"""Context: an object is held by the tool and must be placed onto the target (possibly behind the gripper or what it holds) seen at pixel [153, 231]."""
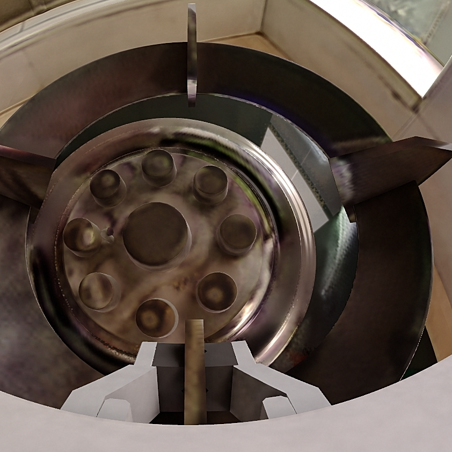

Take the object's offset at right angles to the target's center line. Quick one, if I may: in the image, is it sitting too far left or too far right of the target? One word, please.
right
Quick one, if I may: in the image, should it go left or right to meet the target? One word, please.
left
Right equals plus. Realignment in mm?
-23 mm
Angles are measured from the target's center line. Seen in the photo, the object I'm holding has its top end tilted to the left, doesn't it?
No
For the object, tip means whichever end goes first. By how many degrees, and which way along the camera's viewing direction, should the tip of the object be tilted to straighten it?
6° away from the camera
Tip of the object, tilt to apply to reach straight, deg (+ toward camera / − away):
-6°
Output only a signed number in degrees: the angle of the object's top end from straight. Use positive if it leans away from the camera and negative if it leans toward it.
6
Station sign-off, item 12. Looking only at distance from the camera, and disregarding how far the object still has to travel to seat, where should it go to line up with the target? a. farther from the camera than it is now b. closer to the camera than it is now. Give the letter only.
a
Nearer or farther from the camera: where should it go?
farther
